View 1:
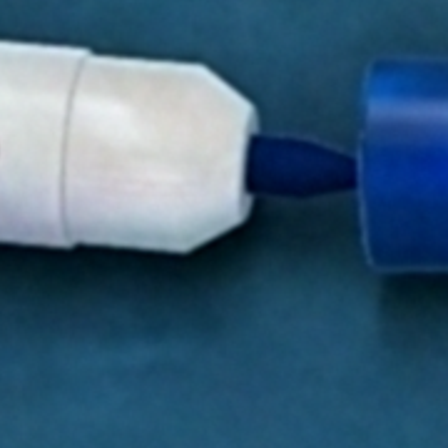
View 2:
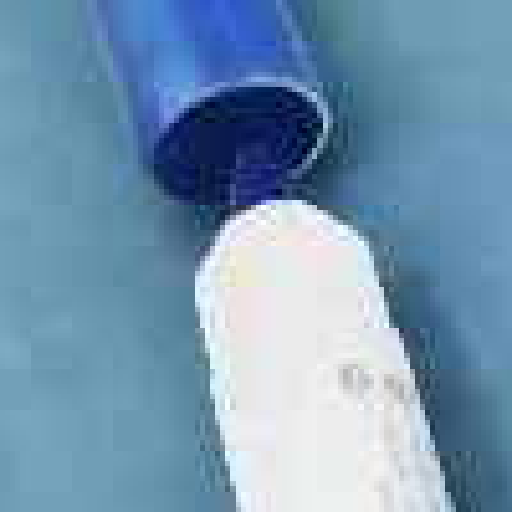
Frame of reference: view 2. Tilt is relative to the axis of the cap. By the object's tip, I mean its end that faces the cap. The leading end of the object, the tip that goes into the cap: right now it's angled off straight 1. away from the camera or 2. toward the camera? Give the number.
1

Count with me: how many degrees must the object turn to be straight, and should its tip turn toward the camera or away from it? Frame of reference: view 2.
3 degrees, toward the camera.

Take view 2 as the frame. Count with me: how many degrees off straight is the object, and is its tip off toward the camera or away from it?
3 degrees, away from the camera.

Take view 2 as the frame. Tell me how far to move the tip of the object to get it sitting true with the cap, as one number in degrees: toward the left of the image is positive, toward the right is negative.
4°

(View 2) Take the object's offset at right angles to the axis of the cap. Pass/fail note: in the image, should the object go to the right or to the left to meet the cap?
To the left

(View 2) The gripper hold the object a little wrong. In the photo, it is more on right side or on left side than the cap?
Right side
